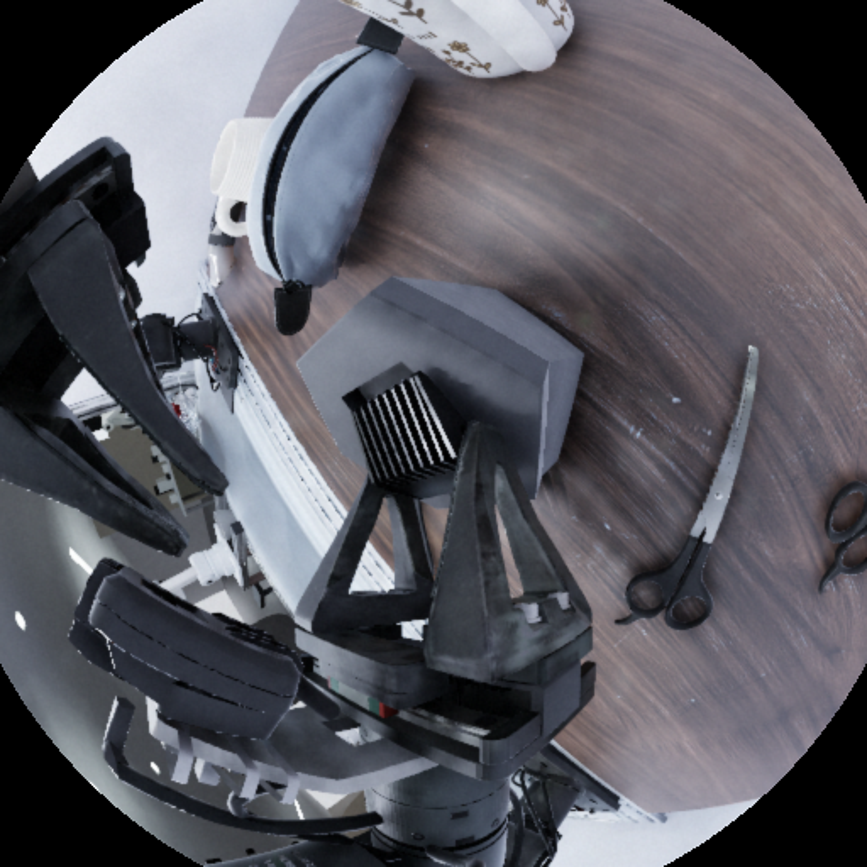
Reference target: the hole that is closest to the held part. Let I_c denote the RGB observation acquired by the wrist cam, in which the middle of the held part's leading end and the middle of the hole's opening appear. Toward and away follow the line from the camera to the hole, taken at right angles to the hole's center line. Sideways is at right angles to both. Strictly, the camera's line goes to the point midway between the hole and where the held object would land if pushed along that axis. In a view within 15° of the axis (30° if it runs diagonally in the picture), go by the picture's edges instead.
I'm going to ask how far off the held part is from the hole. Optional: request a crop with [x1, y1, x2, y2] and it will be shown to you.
[250, 240, 610, 600]
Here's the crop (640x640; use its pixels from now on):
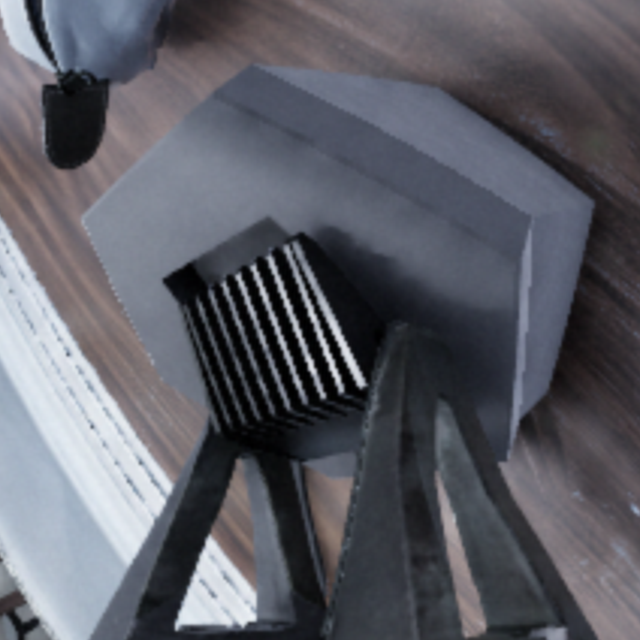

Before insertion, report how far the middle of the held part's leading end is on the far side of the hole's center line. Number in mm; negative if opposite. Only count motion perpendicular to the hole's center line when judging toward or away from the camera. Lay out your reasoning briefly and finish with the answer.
Leading end at (314, 353), hole at (286, 339)
Gap along the axis ≈ 5.0 mm
Pushed straight in, it lands at (322, 338)
Its miss has a component of 19.3 px towards the camera
Scale that way ≈ 2.54 px/mm
Offset = 19.3 / 2.54 = 7.6 mm
Final answer: -7.6

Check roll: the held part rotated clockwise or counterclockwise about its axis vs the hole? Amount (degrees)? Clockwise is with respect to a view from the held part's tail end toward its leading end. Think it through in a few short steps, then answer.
Across its leading end, its midline runs from (240, 267) to (379, 429)
Matched to the hole, that would run from (241, 266) to (377, 429)
So it's rolled about 1° counterclockwise
Final answer: Counterclockwise, 1°

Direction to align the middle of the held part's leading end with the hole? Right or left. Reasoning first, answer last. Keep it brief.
Leading end at (314, 353), hole at (286, 339)
Gap along the axis ≈ 5.0 mm
Pushed straight in, it lands at (322, 338)
Its miss has a component of 30.4 px right
Scale that way ≈ 4.23 px/mm
Offset = 30.4 / 4.23 = 7.2 mm
Final answer: Left

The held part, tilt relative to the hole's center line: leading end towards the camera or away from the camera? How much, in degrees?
Away, 6°

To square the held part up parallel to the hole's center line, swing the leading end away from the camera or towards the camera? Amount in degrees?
Towards, 6°

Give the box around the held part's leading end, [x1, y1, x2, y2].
[188, 228, 455, 443]

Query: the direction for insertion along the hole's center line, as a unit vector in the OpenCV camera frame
[0.40, -0.69, 0.61]

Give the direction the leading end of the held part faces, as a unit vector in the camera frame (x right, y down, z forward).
[0.36, -0.64, 0.68]

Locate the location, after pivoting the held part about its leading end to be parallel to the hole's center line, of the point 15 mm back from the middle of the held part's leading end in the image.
(285, 403)
